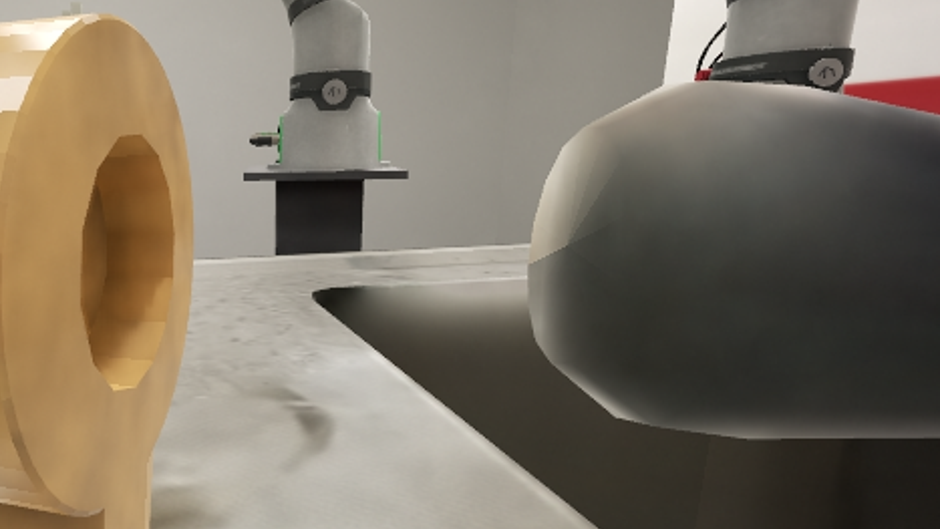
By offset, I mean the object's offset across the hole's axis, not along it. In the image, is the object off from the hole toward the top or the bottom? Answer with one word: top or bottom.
top

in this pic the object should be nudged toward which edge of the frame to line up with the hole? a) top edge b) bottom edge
b

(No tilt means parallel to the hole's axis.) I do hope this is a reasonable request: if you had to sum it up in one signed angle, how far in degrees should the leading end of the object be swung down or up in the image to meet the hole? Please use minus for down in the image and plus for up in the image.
-5.4°

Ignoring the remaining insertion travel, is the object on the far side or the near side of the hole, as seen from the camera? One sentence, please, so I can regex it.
It is on the near side.

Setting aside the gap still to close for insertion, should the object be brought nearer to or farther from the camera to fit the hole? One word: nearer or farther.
farther

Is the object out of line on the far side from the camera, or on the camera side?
On the camera side, 4.3 mm.

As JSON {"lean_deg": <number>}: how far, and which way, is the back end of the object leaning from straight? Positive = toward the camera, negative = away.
{"lean_deg": 4.5}

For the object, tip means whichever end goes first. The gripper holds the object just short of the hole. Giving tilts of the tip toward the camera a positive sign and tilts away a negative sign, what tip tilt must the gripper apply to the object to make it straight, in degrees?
+4.5°
